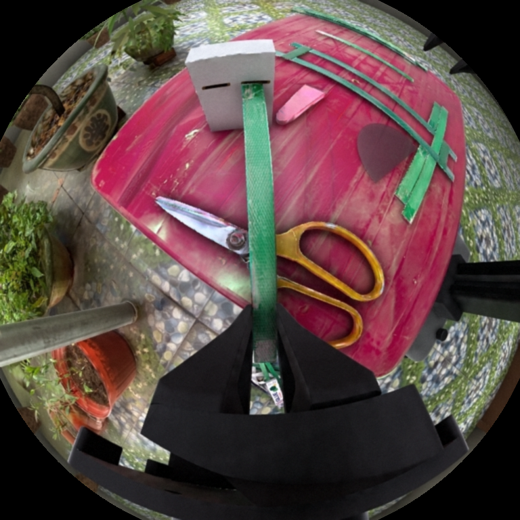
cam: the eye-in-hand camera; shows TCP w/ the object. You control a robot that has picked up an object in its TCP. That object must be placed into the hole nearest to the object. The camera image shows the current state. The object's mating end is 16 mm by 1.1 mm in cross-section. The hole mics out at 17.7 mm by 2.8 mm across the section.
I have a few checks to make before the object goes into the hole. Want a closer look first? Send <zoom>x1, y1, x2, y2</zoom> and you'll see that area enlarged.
<zoom>220, 50, 320, 150</zoom>
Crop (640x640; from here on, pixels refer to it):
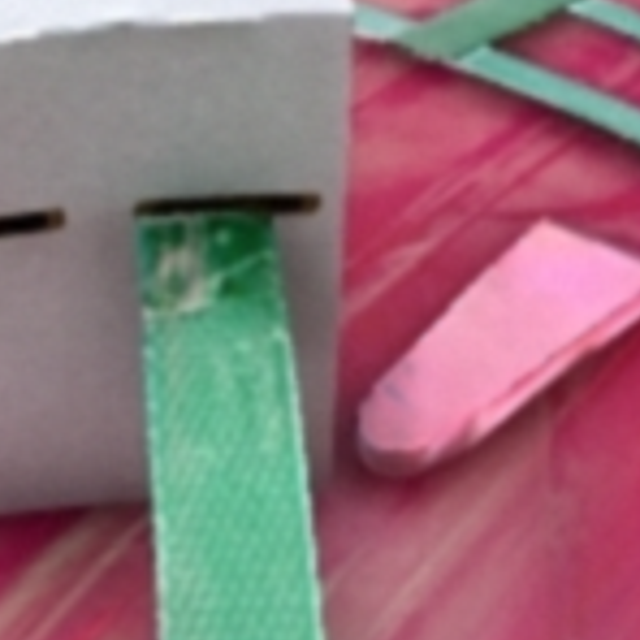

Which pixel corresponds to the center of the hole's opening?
[226, 206]

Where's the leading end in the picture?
[204, 216]

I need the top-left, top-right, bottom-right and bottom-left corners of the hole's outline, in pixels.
[149, 202], [303, 195], [303, 212], [151, 219]

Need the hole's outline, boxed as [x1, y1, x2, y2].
[149, 195, 303, 219]

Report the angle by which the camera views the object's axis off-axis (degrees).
43

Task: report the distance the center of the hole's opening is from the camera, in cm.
16.6 cm

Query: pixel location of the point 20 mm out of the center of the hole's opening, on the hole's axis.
[232, 303]

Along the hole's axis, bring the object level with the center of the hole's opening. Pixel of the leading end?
[204, 209]

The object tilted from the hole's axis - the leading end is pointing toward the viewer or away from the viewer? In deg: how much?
7° toward
